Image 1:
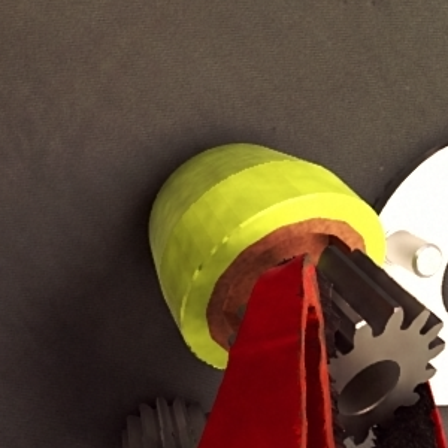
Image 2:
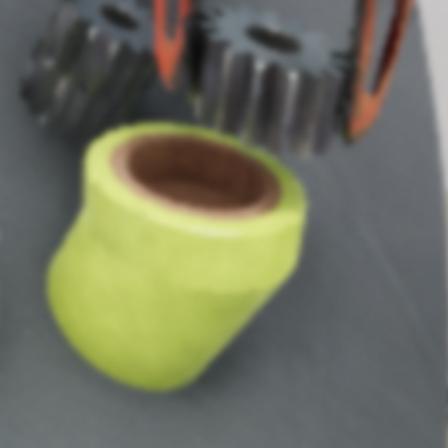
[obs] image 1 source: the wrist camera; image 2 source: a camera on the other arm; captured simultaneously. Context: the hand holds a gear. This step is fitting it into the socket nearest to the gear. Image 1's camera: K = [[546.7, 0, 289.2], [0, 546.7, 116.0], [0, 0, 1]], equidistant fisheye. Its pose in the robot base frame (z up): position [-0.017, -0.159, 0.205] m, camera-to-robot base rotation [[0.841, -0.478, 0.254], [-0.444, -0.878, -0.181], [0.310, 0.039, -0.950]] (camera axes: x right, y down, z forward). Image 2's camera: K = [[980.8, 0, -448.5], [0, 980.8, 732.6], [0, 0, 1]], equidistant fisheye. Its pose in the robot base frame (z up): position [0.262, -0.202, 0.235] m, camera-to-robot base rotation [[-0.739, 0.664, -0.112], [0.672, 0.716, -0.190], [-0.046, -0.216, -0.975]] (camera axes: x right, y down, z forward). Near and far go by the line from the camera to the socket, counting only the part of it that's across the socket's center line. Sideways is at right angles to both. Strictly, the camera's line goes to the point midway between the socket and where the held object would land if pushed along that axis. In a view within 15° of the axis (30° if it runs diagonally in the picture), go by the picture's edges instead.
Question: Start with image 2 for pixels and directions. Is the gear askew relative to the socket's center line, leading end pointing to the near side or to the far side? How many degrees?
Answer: 3.3° to the far side

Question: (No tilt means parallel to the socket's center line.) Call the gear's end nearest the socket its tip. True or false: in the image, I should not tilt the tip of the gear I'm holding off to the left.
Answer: True

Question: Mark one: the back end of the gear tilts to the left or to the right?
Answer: right

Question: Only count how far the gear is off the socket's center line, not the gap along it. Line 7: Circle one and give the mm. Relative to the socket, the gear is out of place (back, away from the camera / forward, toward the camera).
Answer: Forward, toward the camera, 3.3 mm
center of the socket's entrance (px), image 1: (291, 293)
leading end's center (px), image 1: (309, 320)
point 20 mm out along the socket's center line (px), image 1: (327, 339)
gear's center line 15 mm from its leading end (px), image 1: (343, 359)
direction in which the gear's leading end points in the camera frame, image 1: [-0.47, -0.32, 0.83]
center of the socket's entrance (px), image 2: (196, 173)
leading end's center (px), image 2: (261, 118)
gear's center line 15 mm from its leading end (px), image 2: (268, 72)
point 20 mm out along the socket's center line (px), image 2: (199, 113)
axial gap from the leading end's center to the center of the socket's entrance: 23.9 mm
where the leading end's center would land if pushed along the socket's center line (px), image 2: (253, 191)
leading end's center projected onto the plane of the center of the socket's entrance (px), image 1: (265, 261)

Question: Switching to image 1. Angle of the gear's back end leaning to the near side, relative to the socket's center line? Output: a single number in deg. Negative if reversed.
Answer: +4.9
